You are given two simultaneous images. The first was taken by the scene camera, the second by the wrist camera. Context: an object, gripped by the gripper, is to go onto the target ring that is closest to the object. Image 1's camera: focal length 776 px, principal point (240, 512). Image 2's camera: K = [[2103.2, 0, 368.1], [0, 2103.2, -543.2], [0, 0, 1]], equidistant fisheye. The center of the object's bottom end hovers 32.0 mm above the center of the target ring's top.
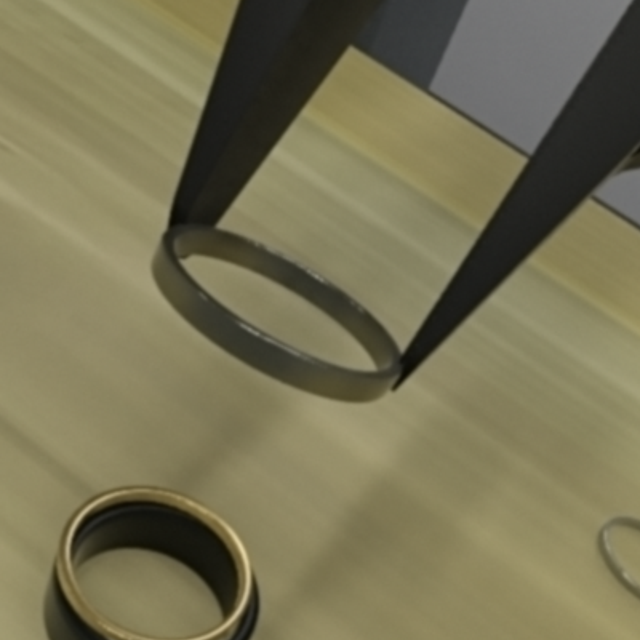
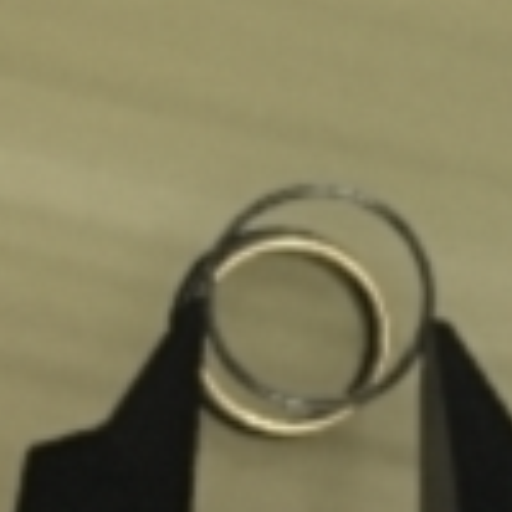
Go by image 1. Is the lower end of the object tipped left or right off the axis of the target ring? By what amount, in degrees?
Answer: Left, 3.7°
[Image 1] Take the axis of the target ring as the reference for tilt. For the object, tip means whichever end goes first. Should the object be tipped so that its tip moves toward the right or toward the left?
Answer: Its tip should move toward the right.
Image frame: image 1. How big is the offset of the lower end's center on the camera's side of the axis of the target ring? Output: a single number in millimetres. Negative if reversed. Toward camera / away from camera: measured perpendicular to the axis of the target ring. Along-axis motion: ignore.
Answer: -0.3
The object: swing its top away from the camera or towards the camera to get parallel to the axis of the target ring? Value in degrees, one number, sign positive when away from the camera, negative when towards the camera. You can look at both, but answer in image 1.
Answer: -12.7
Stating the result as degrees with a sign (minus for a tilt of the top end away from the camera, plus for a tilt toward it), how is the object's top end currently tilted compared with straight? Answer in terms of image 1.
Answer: -12.7°
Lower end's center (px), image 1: (273, 322)
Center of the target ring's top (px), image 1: (159, 559)
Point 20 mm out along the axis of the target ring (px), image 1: (219, 429)
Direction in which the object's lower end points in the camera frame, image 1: [-0.45, 0.72, 0.53]
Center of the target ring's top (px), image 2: (291, 334)
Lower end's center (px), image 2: (317, 297)
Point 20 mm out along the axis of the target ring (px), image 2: (308, 310)
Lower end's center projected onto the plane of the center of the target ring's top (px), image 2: (289, 337)
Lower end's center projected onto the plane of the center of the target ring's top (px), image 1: (163, 559)
